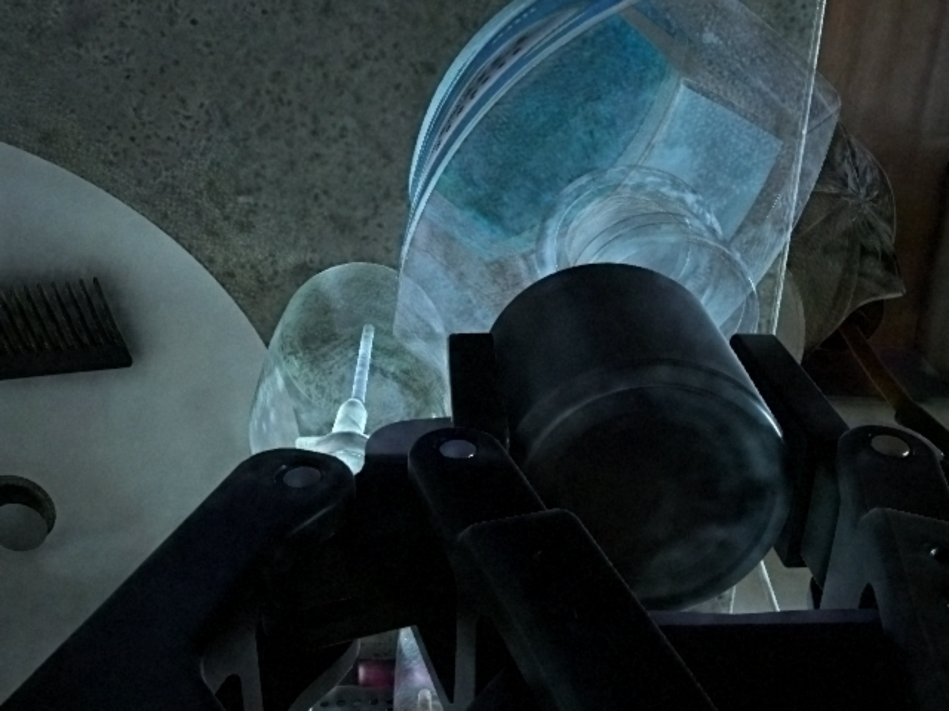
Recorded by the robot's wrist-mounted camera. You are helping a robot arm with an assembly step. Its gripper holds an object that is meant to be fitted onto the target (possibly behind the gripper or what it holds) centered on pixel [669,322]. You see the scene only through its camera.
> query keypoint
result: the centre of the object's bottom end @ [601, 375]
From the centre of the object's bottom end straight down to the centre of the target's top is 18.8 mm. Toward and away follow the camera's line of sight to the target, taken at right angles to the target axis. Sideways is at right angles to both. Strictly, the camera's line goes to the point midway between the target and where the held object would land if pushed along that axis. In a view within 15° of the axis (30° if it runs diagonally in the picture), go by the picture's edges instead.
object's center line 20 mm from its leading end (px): [621, 427]
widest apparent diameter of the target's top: 185 px
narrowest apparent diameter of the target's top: 164 px
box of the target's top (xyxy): [579, 235, 760, 404]
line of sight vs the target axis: 25°
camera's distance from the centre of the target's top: 19.8 cm
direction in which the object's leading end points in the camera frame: [-0.04, -0.38, 0.92]
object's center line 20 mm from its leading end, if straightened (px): [621, 427]
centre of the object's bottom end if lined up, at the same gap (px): [693, 361]
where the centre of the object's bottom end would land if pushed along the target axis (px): [586, 335]
